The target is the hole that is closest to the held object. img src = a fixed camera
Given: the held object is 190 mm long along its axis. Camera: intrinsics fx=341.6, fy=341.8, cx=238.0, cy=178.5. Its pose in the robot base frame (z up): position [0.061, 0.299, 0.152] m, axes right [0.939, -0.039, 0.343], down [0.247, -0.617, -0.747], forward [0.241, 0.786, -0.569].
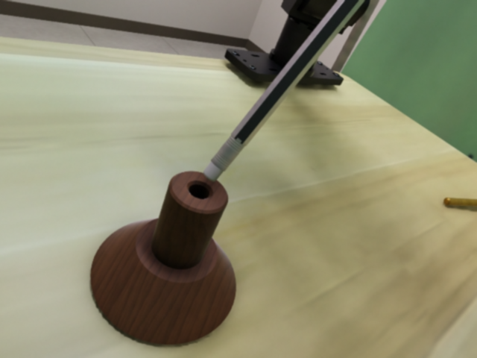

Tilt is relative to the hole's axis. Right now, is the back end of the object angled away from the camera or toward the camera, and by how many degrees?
Away from the camera, 22.5 degrees
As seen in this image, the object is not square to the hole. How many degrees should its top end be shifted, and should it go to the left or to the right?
17.2 degrees, to the left
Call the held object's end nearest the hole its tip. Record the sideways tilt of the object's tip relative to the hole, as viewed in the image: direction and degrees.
Left, 17.2°
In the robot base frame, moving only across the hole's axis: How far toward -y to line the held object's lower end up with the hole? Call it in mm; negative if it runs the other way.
2.2
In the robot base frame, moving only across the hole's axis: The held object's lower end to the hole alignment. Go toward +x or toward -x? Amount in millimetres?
-x, 1.9 mm
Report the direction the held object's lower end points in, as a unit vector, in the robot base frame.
[-0.36, -0.30, -0.88]
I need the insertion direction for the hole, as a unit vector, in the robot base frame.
[0.00, 0.00, -1.00]
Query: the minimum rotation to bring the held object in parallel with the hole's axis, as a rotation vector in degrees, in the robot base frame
[18, -21, 0]
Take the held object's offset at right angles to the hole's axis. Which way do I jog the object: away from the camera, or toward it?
toward
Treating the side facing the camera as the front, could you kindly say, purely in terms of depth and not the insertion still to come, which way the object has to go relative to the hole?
Toward the front
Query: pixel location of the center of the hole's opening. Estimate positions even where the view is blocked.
(199, 189)
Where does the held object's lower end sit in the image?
(208, 177)
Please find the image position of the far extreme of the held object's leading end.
(208, 175)
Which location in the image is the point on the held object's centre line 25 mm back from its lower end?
(246, 130)
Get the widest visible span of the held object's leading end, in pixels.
16 px
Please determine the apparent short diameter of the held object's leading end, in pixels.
4 px
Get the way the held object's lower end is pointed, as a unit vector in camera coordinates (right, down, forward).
[-0.63, 0.76, 0.18]
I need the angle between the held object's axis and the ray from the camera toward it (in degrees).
76.7 degrees
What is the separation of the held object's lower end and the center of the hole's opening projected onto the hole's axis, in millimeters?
5.6 mm
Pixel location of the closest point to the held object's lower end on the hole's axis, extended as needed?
(203, 179)
